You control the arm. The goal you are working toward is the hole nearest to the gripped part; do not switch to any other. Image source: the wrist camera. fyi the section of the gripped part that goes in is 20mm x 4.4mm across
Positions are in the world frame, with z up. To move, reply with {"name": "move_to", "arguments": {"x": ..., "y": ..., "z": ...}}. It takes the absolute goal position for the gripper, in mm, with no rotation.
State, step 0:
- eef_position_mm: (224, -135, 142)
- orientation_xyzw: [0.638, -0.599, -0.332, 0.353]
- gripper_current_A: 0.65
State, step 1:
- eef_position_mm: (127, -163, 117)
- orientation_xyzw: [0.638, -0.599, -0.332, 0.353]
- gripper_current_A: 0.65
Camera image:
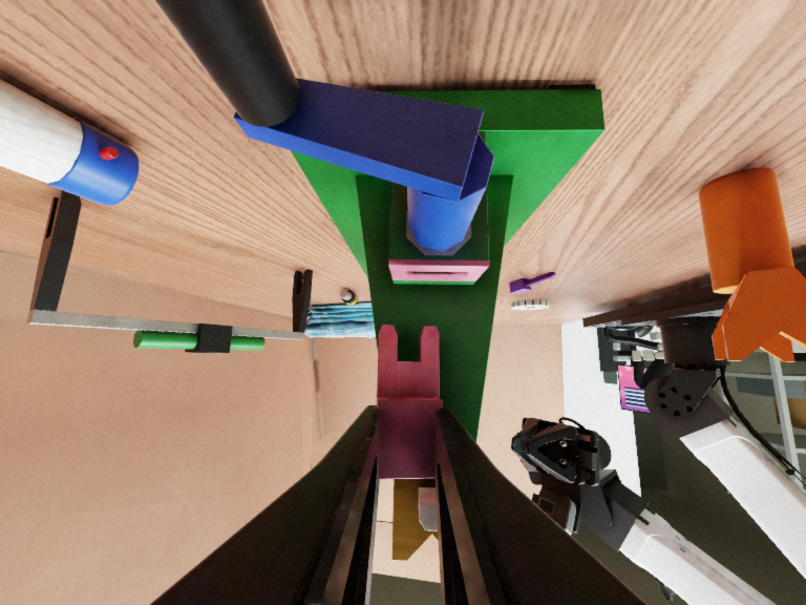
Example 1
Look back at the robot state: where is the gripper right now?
(127, -163, 117)
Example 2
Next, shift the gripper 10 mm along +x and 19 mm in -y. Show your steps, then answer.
Now at (127, -163, 117)
Move by (10, -19, 0)
x: 127 + 10 = 137
y: -163 - 19 = -182
z: 117 + 0 = 117
Final answer: {"name": "move_to", "arguments": {"x": 137, "y": -182, "z": 117}}
